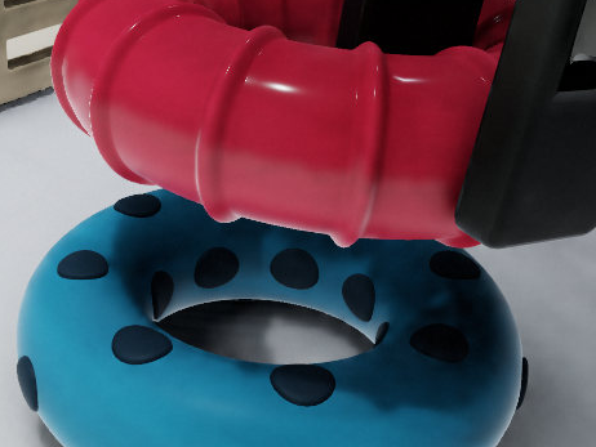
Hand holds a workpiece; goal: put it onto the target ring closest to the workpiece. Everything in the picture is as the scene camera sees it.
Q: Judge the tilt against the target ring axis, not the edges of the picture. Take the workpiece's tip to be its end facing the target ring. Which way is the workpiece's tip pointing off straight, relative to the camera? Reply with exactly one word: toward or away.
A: toward
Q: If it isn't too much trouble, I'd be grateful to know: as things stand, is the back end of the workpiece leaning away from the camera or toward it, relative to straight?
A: Away
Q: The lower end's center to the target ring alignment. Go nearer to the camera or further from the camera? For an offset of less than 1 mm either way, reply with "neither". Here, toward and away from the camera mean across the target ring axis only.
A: Nearer
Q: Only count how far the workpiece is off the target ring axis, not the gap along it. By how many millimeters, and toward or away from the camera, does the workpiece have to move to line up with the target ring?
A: 2.8 mm toward the camera.
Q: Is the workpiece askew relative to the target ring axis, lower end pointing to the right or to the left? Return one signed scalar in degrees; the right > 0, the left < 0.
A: -3
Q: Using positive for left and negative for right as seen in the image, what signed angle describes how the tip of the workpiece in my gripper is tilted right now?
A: 3°
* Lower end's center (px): [321, 152]
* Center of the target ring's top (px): [271, 261]
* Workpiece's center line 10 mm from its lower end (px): [330, 99]
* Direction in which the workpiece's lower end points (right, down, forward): [-0.09, 0.88, 0.46]
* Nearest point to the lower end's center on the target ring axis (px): [280, 154]
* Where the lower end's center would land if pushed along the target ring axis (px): [309, 257]
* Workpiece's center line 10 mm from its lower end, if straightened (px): [328, 99]
